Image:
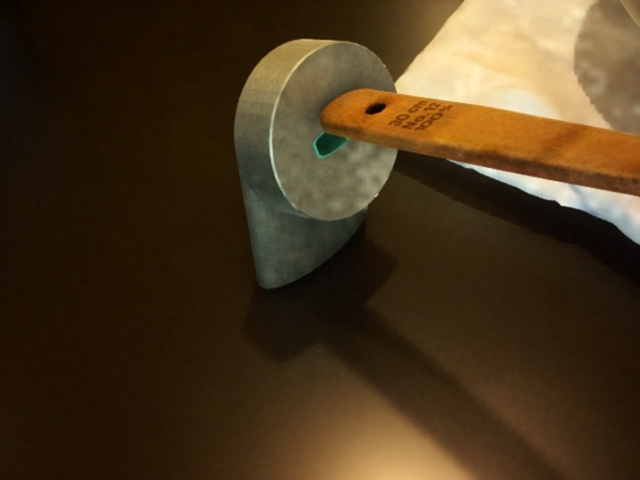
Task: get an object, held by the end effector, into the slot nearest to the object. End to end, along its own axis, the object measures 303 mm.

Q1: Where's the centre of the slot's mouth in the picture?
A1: (340, 133)

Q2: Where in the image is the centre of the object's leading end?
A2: (335, 109)

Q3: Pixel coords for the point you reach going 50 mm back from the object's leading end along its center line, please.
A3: (450, 128)

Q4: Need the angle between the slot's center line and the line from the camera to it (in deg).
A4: 44 deg

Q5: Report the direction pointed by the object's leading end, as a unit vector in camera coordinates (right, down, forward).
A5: [-0.66, -0.21, 0.72]

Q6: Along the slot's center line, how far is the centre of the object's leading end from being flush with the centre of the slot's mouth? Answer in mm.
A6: 2.1 mm

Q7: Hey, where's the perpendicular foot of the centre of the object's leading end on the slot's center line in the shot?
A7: (344, 133)

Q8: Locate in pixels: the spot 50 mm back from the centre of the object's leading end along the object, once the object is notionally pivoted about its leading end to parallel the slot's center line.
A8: (452, 124)

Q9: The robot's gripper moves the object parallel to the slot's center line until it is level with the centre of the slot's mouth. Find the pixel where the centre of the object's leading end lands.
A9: (331, 108)

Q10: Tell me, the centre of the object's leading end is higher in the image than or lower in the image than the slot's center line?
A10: higher

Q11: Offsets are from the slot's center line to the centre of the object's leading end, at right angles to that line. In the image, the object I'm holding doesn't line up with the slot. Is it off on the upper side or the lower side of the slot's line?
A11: upper

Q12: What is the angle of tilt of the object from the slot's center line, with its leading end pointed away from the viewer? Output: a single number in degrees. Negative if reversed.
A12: 0

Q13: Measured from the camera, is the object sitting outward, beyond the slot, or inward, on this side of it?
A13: Inward

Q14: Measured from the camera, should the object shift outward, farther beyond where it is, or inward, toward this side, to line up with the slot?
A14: Outward

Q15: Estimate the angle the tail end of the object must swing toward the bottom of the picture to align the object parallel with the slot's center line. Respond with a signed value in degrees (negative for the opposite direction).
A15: -2

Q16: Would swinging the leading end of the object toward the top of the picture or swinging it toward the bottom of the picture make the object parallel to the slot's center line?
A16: down
